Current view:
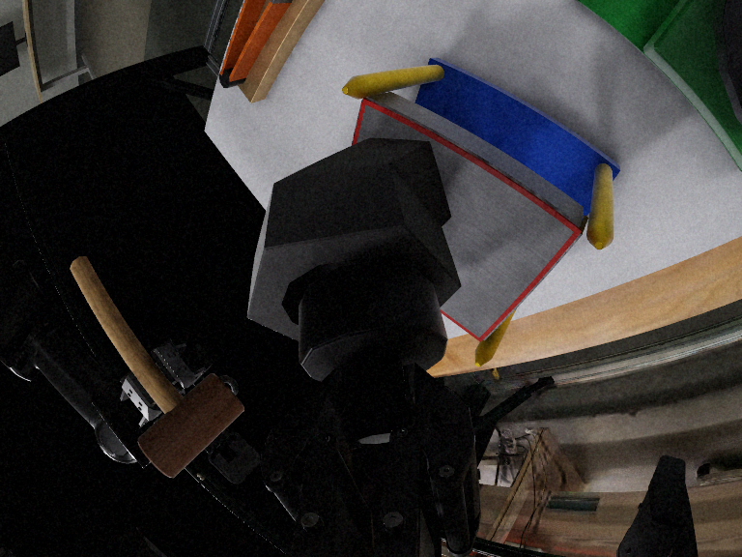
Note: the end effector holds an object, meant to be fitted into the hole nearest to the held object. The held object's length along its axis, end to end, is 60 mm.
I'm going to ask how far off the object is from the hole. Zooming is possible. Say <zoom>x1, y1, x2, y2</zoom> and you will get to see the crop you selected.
<zoom>200, 160, 540, 500</zoom>
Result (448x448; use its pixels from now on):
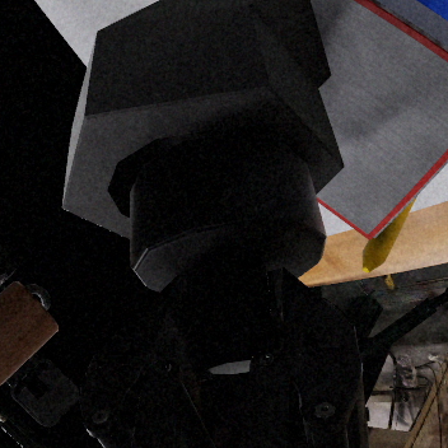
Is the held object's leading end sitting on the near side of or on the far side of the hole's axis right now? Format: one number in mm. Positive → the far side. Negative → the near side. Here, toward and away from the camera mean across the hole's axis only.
-4.2
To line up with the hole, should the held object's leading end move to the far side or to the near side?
far side
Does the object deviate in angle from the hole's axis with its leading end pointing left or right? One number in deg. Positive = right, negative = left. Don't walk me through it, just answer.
-0.6
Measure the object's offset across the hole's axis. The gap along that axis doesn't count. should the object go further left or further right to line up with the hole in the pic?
further left
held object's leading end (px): (220,187)
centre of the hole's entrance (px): (199,190)
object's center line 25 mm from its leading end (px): (229,254)
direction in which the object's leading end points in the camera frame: [-0.12, -0.79, 0.60]
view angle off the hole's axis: 57.3°
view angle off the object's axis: 57.0°
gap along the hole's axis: 2.2 mm
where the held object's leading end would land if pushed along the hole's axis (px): (219,181)
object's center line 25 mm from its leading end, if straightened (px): (228,254)
